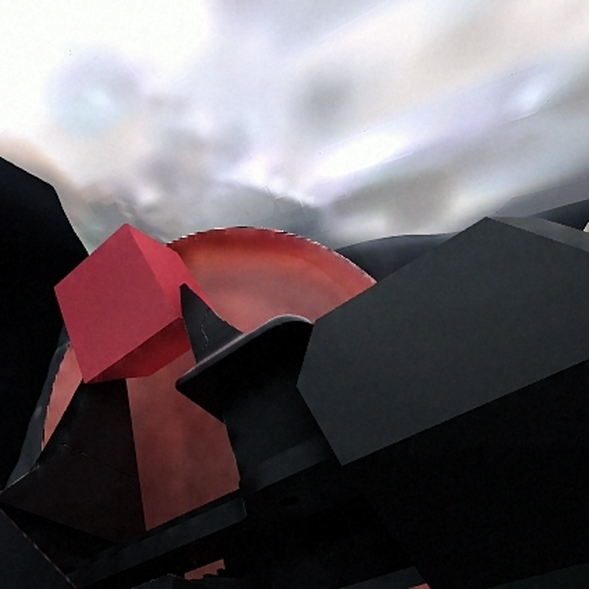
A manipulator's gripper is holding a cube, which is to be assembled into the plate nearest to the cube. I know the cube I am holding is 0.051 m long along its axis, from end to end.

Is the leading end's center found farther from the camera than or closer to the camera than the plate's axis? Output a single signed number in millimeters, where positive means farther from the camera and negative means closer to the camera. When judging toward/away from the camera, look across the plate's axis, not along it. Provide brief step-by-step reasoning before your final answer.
Leading end at [164, 312], plate at [181, 378]
Gap along the axis ≈ 12.7 mm
Pushed straight in, it lands at [175, 321]
Its miss has a component of 36.8 px farther from the camera
Scale that way ≈ 1.53 px/mm
Offset = 36.8 / 1.53 = 24.1 mm
Answer: +24.1
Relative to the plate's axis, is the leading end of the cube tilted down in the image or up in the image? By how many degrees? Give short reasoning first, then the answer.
Leading end at [164, 312]
50 mm back along its center line: [107, 300]
If it were straight, that would be at [108, 264]
The difference has a component of 30.3 px down in the image
At about 2.29 px/mm, that's 30.3 / 2.29 = 13.2 mm
Its back end leans asin(13.2 / 50) = 15° that way, so its leading end points up in the image
Answer: 15 degrees up
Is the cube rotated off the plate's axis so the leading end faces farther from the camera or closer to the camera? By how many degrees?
14 degrees farther
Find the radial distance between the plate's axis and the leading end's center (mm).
32.8
